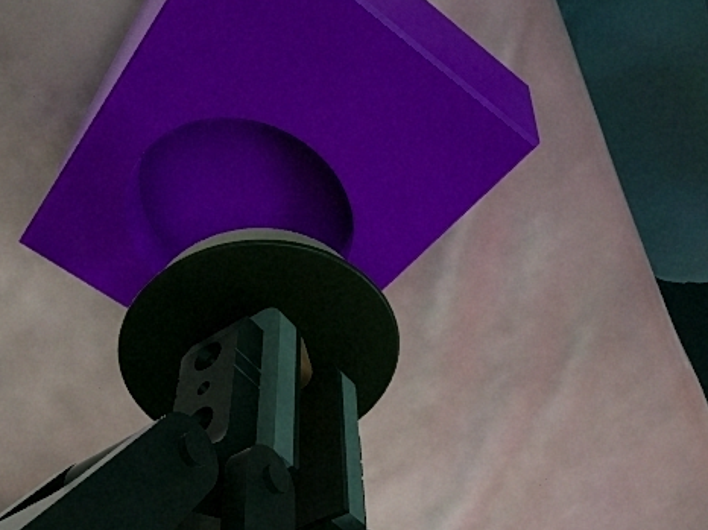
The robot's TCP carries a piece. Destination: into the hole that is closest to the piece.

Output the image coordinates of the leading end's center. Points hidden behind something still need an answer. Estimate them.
(258, 320)
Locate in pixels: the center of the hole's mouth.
(238, 225)
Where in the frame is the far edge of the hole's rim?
(214, 310)
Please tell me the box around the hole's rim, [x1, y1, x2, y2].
[124, 117, 353, 316]
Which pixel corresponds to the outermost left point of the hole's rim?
(125, 190)
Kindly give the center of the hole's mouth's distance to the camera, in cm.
22.1 cm
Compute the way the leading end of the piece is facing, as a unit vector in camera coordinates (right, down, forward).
[-0.07, -0.64, 0.77]
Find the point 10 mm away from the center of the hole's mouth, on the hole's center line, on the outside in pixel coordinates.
(230, 246)
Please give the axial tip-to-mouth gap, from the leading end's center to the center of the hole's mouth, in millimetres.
38.6 mm
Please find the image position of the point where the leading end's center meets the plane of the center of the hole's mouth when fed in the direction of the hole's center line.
(282, 228)
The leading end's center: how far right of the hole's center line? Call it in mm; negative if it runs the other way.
11.4
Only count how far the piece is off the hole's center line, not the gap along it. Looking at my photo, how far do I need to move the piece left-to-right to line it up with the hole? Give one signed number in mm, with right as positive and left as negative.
-11.4 mm
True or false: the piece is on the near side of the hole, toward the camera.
True
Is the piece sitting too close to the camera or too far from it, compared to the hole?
Too close
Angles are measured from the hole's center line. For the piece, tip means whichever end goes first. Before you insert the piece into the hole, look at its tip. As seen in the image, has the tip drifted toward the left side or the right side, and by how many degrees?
The left side, 11 degrees
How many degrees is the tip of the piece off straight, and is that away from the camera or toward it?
3°, away from the camera
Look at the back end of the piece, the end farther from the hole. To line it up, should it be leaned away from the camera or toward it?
Away
